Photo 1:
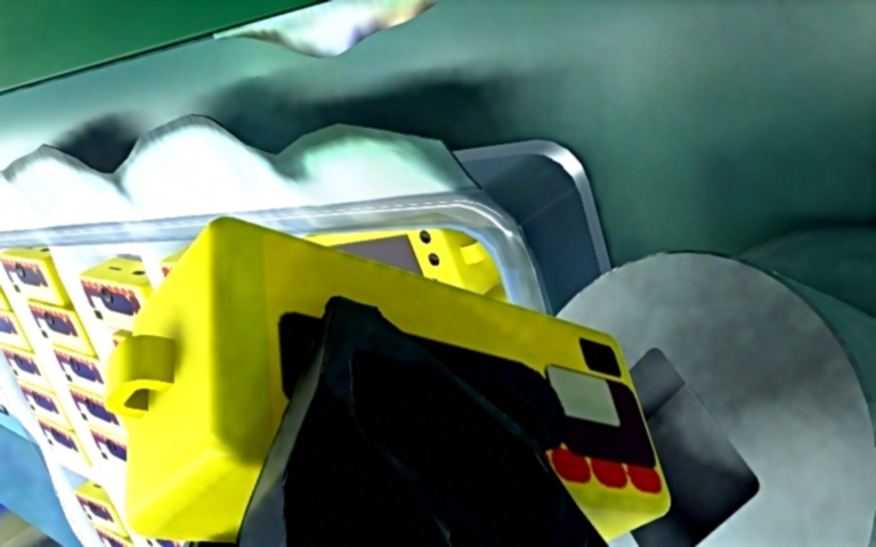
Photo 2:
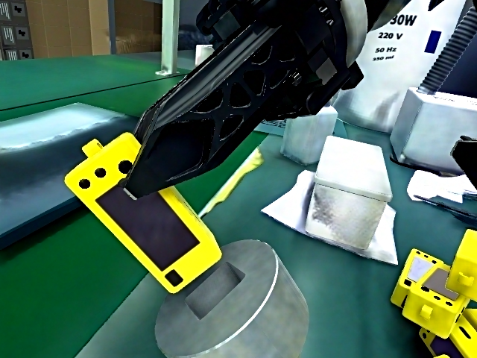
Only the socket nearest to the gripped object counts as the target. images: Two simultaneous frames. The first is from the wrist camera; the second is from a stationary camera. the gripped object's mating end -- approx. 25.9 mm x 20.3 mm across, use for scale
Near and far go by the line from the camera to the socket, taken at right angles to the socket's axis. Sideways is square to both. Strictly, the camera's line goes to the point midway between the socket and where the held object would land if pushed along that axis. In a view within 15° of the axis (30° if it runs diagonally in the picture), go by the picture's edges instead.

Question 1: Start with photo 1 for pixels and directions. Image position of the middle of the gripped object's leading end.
(593, 447)
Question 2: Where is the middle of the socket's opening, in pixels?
(656, 456)
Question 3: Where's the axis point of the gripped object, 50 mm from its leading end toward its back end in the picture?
(267, 388)
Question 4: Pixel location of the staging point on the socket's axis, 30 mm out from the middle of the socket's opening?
(517, 438)
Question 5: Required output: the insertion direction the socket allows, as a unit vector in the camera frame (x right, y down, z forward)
[0.75, 0.22, 0.63]
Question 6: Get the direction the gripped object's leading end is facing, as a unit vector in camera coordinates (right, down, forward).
[0.77, 0.25, 0.59]
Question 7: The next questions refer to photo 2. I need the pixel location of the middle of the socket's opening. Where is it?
(214, 288)
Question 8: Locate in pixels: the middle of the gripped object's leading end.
(195, 264)
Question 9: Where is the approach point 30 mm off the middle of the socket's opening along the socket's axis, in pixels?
(175, 238)
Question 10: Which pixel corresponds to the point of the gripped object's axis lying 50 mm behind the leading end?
(117, 175)
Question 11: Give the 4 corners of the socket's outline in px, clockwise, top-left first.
(183, 300), (226, 260), (247, 275), (199, 322)
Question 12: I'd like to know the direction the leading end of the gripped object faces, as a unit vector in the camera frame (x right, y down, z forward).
[0.54, 0.77, 0.34]
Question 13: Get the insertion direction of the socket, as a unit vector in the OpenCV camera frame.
[0.51, 0.80, 0.32]
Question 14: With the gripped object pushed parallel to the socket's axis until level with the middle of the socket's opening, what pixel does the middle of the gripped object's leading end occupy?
(214, 288)
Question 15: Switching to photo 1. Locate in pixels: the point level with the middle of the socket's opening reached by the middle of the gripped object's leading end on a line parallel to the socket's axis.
(656, 456)
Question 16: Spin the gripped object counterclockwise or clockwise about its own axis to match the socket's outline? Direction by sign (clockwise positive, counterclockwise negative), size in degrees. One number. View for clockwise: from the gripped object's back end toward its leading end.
-15
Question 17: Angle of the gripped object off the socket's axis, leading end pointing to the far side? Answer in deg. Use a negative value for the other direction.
-3
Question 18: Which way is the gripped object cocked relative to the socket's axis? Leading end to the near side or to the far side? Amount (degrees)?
Near side, 3°
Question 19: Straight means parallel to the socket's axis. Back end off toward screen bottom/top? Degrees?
Toward screen top, 2°
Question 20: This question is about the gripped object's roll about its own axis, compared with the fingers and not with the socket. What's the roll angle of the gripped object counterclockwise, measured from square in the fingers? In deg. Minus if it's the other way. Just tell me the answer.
-14
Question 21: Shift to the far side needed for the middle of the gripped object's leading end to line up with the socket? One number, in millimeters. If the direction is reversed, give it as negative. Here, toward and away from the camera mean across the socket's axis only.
-0.1
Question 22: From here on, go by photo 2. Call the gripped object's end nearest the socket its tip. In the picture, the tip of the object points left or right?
right
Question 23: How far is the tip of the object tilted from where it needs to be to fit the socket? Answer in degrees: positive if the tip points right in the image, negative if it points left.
+3°
